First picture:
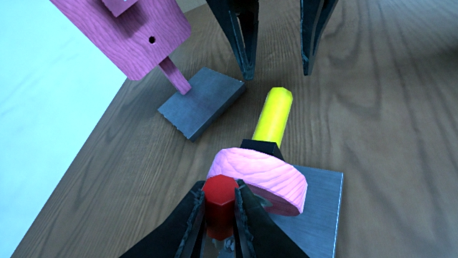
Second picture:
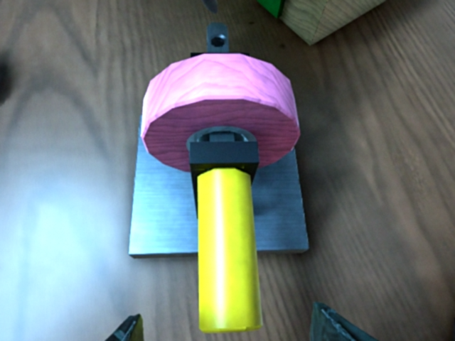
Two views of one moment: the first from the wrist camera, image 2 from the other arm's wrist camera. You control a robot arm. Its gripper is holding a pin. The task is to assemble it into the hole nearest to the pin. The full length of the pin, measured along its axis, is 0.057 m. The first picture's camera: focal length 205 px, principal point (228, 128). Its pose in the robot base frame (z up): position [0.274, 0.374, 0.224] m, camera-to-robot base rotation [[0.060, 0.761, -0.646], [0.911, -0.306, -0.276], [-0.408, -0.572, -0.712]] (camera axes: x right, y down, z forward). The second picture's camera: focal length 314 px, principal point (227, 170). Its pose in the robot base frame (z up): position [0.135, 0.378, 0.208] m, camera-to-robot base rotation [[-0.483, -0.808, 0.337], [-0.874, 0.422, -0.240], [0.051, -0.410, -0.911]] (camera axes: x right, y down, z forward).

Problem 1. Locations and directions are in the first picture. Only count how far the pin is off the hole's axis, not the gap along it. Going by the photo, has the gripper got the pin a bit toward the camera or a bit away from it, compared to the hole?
A bit toward the camera, 1.2 mm.
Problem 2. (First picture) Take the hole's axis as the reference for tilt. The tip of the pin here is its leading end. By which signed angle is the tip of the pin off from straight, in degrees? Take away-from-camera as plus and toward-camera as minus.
+20°
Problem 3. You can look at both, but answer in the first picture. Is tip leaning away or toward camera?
away
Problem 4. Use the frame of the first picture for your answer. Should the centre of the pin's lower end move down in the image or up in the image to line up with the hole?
up
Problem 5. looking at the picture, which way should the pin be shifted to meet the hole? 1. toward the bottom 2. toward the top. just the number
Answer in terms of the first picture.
2
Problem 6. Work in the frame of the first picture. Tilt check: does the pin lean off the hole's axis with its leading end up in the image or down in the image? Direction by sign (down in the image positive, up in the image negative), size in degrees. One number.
22
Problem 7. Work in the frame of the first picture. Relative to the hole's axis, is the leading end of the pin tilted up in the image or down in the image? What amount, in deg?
down, 22 deg
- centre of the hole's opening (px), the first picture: (229, 244)
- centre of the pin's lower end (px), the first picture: (219, 248)
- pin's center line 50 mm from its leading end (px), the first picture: (220, 198)
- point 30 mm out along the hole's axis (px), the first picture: (207, 234)
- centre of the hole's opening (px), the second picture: (217, 40)
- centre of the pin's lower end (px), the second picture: (215, 11)
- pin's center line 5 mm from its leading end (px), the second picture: (212, 6)
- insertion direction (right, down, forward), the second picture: [-0.05, 0.41, 0.91]
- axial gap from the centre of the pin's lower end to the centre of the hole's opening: 0.0139 m
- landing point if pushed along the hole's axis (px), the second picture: (215, 34)
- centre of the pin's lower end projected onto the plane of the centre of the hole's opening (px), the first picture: (229, 252)
